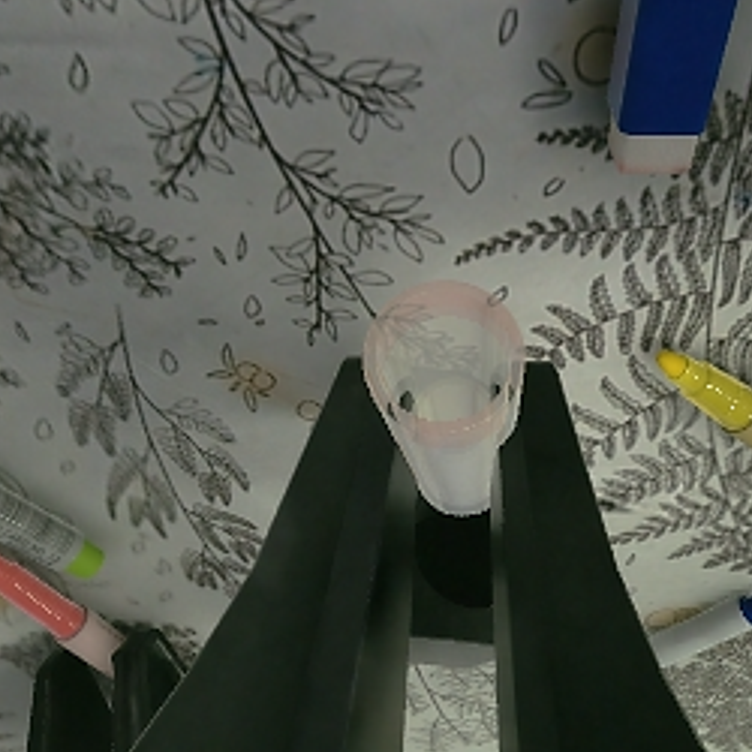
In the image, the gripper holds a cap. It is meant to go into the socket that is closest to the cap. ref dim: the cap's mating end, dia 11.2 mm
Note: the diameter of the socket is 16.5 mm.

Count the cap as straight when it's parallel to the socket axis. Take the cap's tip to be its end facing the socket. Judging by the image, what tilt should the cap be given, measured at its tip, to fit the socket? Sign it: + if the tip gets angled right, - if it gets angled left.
-12°
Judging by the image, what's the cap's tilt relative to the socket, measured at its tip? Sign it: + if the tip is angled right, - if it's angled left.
12°
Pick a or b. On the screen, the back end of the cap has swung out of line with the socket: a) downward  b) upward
a
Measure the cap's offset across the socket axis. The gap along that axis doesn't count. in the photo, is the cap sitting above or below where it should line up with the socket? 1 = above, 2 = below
1
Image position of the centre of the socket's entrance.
[478, 538]
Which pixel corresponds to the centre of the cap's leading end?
[462, 468]
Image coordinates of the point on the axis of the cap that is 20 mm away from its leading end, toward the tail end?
[455, 426]
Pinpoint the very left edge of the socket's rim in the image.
[411, 535]
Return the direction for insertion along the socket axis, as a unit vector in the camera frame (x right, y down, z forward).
[-0.18, 0.42, 0.89]
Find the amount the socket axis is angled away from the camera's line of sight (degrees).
16
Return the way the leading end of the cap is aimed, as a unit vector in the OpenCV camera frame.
[0.03, 0.35, 0.94]
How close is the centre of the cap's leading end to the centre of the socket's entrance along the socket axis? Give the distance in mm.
7.5 mm
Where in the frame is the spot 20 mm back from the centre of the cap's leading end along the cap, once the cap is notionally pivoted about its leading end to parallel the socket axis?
[499, 411]
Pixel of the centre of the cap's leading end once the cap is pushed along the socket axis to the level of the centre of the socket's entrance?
[451, 484]
